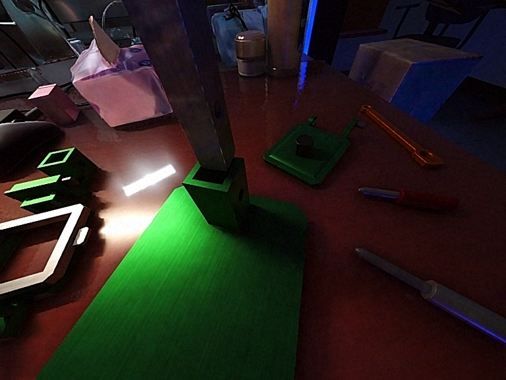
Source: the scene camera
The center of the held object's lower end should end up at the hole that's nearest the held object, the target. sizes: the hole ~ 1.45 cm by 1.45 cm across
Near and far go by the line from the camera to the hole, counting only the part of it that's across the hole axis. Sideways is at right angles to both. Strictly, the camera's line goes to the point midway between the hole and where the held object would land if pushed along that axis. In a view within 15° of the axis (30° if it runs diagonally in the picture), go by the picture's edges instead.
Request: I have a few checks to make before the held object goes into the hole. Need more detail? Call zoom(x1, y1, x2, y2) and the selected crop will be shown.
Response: zoom(120, 30, 300, 210)
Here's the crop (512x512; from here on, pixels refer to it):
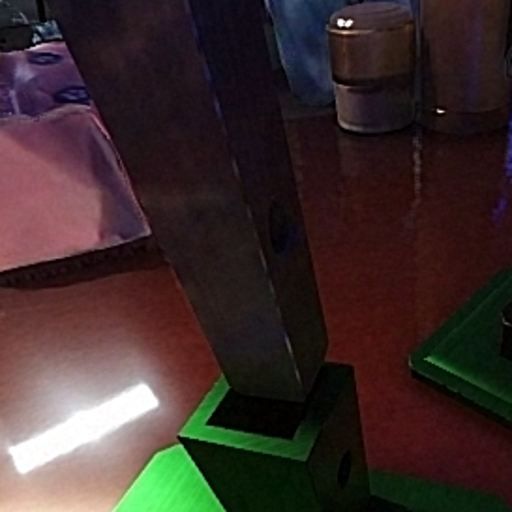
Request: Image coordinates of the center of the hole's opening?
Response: [269, 398]
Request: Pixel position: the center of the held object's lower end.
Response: [284, 375]
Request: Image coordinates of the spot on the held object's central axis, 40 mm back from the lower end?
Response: [195, 106]
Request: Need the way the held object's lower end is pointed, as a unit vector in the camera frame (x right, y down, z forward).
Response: [0.08, 0.60, 0.80]
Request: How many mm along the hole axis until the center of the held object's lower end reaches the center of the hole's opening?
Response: 1.3 mm
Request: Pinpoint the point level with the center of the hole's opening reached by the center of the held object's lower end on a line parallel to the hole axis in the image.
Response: [286, 380]
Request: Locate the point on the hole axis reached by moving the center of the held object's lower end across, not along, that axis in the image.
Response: [267, 393]
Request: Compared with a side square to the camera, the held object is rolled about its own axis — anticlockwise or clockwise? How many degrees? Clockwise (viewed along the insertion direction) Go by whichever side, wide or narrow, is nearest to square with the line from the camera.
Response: clockwise, 33.3 degrees
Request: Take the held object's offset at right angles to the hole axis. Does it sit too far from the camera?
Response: Yes.
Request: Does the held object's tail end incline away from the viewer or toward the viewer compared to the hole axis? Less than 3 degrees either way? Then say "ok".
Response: ok
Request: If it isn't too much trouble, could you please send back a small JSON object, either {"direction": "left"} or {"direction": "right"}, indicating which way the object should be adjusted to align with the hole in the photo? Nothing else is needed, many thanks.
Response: {"direction": "left"}
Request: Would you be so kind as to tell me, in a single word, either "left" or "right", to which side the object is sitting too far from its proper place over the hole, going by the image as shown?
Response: right
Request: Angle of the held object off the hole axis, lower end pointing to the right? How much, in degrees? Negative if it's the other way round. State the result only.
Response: 1.1
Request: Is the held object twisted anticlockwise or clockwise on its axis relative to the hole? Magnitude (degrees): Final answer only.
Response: anticlockwise, 2.5 degrees
